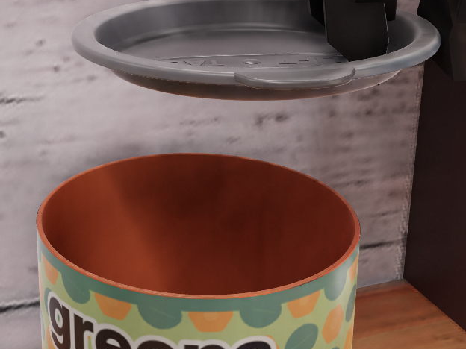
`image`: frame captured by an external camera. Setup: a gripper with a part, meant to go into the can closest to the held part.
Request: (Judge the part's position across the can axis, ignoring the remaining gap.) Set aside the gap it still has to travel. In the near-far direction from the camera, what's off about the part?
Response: It's too near the camera.
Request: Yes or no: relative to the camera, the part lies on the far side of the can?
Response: No
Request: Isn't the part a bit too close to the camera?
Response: Yes
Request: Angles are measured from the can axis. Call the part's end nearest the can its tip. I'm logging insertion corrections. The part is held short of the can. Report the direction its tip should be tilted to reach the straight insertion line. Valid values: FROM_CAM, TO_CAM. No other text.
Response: FROM_CAM
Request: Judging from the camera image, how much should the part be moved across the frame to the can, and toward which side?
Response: 9 mm toward the left
